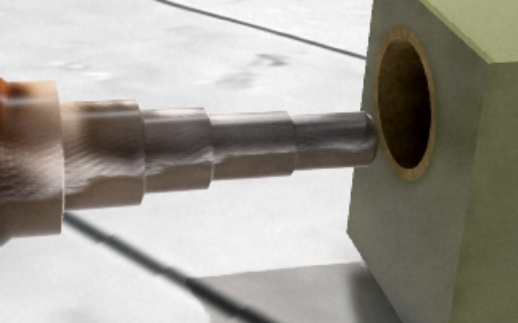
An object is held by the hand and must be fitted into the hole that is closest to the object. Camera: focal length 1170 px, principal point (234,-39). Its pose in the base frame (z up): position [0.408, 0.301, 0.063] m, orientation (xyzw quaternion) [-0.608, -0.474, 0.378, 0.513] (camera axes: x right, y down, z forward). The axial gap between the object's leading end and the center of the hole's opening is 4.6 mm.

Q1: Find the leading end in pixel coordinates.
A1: (371,138)
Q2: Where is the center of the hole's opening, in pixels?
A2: (403,103)
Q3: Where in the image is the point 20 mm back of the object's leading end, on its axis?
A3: (182,149)
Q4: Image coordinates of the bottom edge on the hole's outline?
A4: (408,169)
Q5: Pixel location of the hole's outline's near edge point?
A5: (430,100)
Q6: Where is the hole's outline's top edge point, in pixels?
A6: (397,37)
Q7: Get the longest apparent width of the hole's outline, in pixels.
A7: 131
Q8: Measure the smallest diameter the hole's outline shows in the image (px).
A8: 52
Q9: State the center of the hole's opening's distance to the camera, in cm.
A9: 12.8 cm
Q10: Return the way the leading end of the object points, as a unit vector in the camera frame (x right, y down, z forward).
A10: [0.98, -0.03, 0.21]
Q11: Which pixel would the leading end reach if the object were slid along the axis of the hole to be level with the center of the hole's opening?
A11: (411,135)
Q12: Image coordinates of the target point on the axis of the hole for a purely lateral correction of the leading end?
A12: (363,105)
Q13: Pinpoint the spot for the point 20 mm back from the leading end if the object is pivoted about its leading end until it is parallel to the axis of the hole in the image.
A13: (184,151)
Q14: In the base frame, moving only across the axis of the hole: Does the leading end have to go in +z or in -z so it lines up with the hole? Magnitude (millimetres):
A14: 2.7 mm +z
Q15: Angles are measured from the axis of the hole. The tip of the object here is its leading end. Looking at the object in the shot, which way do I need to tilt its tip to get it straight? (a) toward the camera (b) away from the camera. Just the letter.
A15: b
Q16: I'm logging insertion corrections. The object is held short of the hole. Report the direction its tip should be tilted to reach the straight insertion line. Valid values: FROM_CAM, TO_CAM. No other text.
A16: FROM_CAM
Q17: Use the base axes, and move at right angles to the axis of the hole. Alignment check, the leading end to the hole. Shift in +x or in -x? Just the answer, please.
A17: -x
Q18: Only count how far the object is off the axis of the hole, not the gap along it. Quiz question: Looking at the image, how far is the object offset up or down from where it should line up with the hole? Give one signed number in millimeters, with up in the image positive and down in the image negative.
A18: -3.5 mm
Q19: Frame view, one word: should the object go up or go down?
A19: up
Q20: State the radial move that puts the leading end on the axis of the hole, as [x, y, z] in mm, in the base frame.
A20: [-2.6, 0.0, 2.7]
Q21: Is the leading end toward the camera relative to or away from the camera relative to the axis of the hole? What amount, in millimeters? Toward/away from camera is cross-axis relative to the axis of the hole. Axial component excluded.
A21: 1.6 mm toward
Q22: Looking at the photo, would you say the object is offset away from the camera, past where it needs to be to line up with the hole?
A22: No
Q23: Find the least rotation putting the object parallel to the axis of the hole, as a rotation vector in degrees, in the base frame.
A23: [-1, 0, 3]
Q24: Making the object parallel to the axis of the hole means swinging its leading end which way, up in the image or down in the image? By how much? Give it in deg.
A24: 1 deg up
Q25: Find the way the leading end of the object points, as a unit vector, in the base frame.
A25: [0.06, 1.00, 0.01]
